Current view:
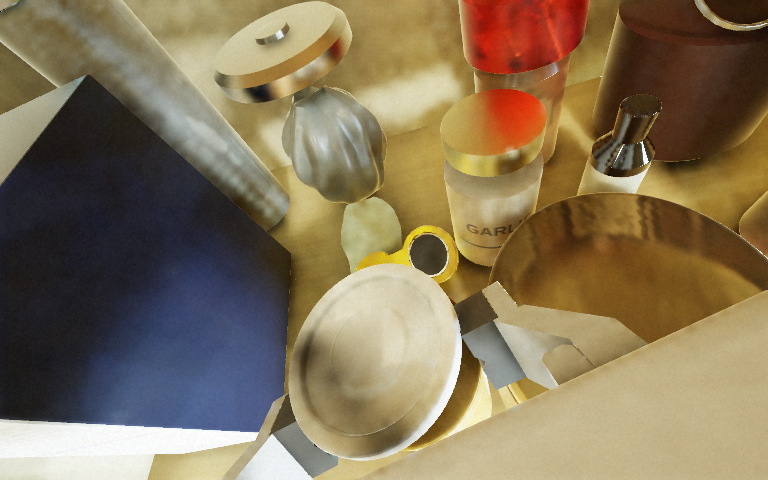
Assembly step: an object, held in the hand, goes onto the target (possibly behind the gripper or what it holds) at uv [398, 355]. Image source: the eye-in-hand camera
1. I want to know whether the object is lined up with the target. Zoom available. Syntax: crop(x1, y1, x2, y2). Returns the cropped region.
crop(270, 120, 630, 480)
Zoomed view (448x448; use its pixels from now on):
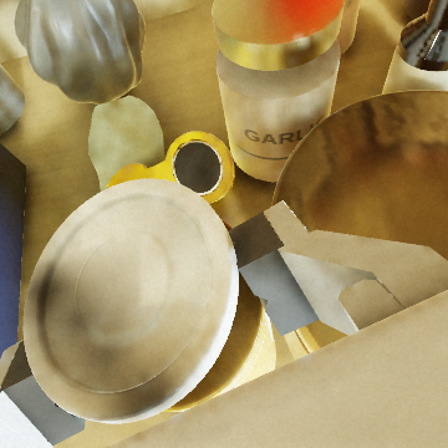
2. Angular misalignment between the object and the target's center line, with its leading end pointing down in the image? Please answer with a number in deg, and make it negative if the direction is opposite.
7
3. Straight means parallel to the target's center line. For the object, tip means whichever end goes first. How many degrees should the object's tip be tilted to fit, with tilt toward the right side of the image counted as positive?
-11°
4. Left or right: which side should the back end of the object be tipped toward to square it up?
Right
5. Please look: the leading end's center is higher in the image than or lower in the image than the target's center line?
lower
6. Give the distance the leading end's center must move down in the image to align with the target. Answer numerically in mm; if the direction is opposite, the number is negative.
-1.4
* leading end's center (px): (127, 285)
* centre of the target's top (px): (159, 292)
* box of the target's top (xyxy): [67, 202, 261, 411]
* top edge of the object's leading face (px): (134, 189)
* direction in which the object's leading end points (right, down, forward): [0.47, 0.58, 0.67]
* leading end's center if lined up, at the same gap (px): (142, 277)
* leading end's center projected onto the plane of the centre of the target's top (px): (145, 299)
